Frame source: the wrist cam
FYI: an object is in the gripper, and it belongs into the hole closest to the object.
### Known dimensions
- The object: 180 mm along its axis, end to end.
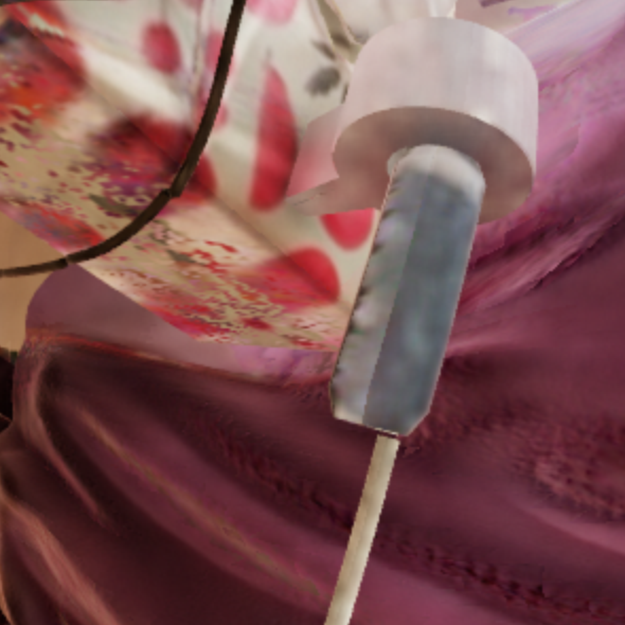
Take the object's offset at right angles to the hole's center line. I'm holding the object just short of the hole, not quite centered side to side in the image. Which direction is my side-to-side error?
Rightward.
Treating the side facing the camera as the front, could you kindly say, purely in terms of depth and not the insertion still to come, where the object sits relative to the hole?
In front of it
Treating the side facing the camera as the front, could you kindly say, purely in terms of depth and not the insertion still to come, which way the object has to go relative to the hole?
Toward the back
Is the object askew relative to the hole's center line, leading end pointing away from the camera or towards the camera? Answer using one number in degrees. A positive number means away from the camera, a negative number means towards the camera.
-11
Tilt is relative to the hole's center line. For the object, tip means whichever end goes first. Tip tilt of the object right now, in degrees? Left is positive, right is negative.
-4°
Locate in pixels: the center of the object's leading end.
[444, 160]
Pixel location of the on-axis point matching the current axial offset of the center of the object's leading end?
[430, 183]
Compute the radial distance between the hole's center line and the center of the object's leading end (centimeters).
1.08 cm
